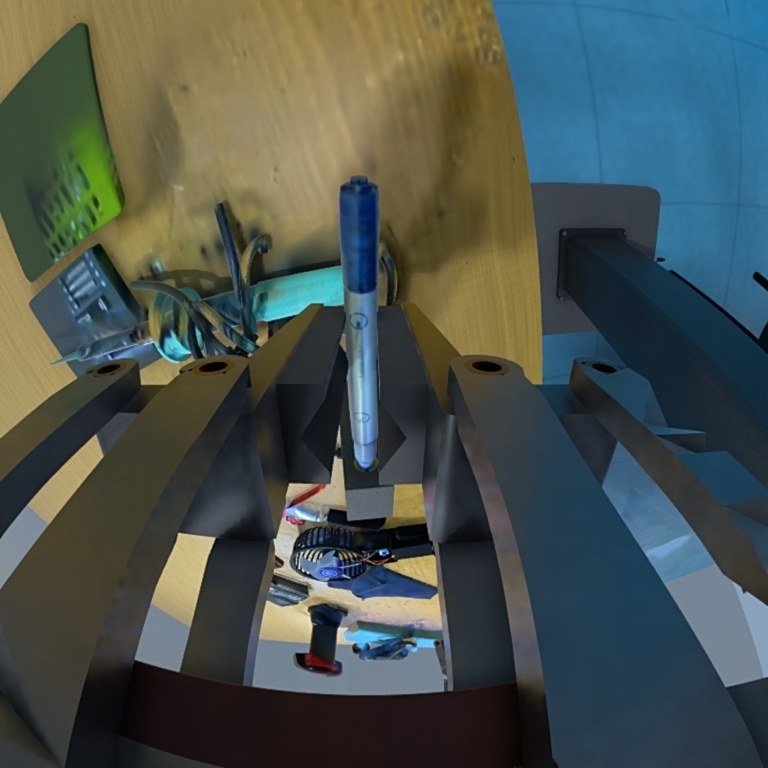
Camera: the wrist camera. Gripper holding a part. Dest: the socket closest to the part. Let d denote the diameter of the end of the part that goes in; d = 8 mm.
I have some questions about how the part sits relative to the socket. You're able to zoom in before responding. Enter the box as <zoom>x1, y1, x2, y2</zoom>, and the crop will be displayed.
<zoom>330, 410, 430, 510</zoom>
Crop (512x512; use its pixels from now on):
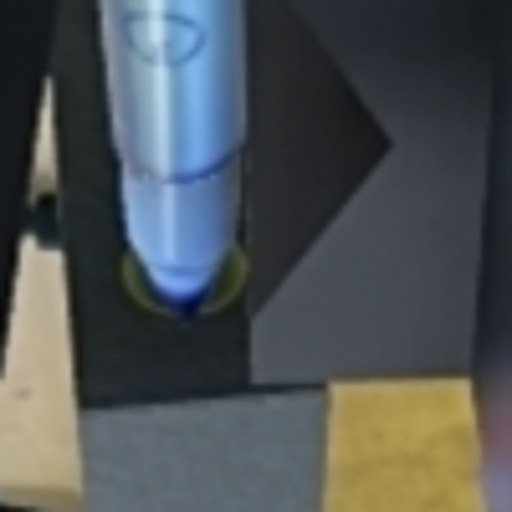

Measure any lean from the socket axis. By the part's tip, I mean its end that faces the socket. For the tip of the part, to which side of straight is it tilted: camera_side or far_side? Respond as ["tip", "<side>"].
["tip", "far_side"]

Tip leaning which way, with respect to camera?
Away from the camera.

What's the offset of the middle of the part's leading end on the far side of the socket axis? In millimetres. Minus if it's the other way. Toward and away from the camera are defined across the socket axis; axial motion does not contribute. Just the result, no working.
-6.6

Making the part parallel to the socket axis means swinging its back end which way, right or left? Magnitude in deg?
0°
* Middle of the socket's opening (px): x=184, y=268
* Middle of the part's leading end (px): x=186, y=323
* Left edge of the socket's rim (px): x=128, y=269
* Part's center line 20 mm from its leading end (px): x=181, y=193
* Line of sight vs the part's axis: 31°
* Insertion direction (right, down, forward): [-0.02, 0.79, 0.61]
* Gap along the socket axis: 0.1 mm
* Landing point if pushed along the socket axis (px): x=186, y=324
